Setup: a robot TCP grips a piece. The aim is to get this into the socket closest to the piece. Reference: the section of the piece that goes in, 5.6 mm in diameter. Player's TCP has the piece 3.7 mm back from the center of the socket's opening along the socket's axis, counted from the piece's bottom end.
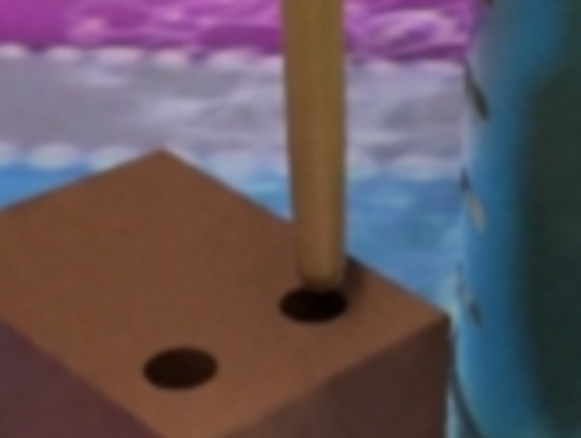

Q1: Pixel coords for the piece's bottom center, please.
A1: (320, 288)
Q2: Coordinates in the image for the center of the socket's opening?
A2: (313, 304)
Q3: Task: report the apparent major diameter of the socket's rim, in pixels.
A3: 69
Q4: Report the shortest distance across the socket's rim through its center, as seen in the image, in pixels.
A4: 37
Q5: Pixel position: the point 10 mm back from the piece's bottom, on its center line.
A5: (318, 190)
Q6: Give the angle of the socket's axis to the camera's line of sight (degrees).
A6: 57
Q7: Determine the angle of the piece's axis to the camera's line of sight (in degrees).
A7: 70
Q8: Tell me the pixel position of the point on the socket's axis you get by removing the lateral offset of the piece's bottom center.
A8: (313, 272)
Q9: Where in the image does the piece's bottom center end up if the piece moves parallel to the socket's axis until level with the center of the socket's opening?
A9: (321, 320)
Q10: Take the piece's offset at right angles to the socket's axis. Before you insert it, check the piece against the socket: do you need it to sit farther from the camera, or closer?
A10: Farther
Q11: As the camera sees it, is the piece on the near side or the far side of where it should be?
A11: the near side
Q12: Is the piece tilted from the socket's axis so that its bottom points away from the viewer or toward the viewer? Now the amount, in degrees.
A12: 13° toward
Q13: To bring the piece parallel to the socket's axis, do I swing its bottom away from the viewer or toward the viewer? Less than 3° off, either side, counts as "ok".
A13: away
